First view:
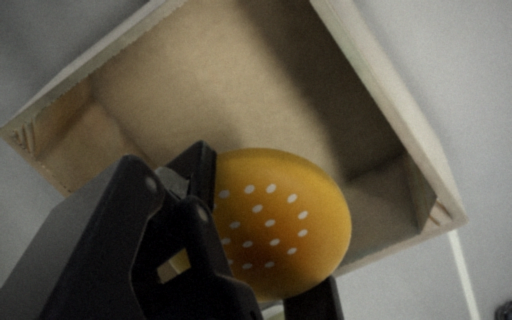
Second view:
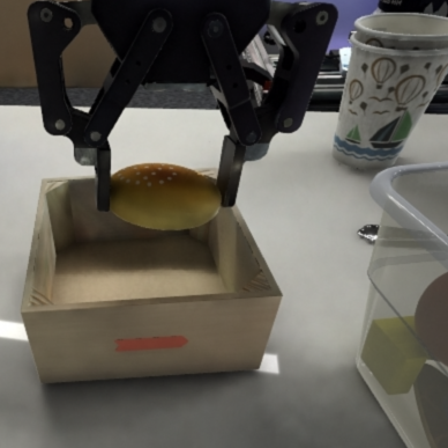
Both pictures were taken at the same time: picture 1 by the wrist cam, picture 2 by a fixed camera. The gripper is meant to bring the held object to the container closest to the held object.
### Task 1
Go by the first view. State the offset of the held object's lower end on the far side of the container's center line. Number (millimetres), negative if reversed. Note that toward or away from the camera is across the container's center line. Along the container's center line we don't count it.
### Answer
7.3
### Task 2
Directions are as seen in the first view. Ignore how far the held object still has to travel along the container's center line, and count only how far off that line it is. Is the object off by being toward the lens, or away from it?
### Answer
Away from the lens, 7.3 mm.
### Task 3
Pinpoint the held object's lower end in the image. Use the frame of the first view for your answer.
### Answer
(255, 222)
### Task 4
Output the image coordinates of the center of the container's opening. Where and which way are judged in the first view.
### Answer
(230, 177)
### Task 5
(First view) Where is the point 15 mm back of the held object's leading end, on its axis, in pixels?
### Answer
(255, 250)
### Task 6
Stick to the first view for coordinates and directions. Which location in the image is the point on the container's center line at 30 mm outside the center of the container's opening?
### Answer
(215, 227)
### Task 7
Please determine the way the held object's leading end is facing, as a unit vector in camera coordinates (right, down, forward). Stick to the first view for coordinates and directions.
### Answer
[0.00, -0.56, 0.83]
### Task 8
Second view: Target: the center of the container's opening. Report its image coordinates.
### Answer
(137, 225)
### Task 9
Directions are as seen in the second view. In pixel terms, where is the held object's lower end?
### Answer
(161, 202)
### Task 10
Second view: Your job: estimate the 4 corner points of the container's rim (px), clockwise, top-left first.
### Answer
(46, 181), (213, 170), (271, 290), (28, 306)
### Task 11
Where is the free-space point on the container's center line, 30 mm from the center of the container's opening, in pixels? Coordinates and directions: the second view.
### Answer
(137, 183)
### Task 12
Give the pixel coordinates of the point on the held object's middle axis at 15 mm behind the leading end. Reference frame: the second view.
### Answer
(163, 179)
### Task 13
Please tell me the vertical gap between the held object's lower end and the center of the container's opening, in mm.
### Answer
14.0 mm
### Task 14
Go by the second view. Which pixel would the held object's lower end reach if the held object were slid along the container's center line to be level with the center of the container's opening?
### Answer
(160, 220)
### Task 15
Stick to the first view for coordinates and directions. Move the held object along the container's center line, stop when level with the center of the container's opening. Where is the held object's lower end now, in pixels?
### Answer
(259, 199)
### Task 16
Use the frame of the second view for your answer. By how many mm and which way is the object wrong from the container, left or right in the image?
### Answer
14.1 mm right
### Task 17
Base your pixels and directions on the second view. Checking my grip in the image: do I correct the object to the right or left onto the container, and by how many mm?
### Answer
Left, 14.1 mm
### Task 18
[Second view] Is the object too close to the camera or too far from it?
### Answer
Too far
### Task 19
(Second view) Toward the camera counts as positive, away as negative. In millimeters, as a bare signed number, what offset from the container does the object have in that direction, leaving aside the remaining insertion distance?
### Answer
-5.4
